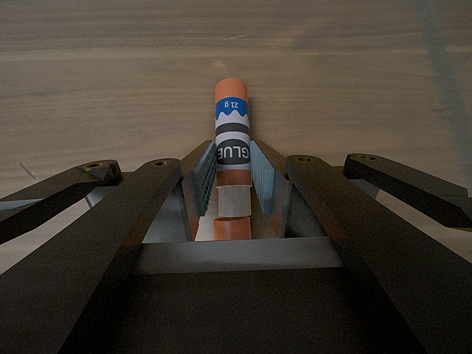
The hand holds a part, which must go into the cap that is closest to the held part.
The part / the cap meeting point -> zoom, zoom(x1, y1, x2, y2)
zoom(140, 100, 300, 260)
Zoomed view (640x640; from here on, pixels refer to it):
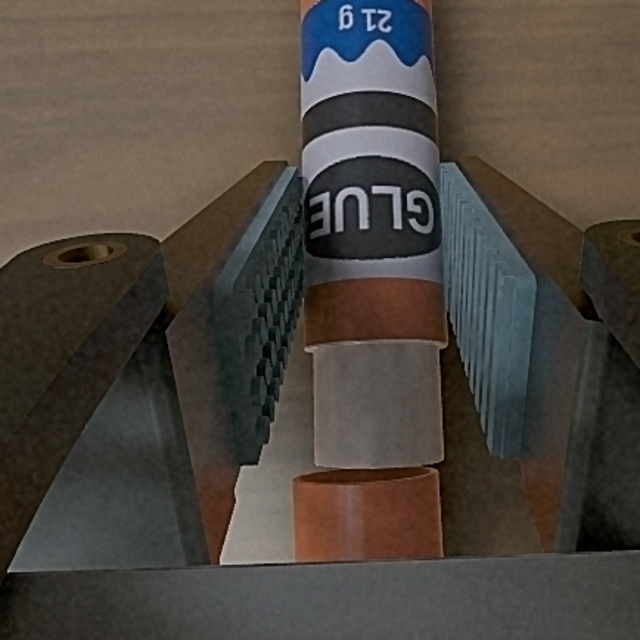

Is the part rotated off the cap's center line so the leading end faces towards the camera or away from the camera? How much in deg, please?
1° away

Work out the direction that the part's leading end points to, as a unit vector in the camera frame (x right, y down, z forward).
[0.03, 0.99, -0.15]

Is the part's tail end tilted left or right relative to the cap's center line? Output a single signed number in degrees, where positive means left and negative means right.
-1

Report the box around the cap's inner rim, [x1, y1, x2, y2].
[299, 466, 429, 483]

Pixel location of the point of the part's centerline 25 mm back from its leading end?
(375, 321)

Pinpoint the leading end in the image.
(379, 460)

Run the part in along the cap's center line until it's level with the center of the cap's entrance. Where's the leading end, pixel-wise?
(380, 474)

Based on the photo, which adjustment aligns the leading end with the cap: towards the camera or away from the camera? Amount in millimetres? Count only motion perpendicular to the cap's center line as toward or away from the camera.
Unclear from this view: somewhere between 1.0 mm towards and 9.0 mm away. I'd look again from closer, or from another side.

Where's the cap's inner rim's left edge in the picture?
(299, 477)

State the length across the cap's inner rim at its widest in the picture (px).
130

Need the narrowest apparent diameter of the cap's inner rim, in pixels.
14

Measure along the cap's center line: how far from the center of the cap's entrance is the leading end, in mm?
2.3 mm

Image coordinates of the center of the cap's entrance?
(365, 474)
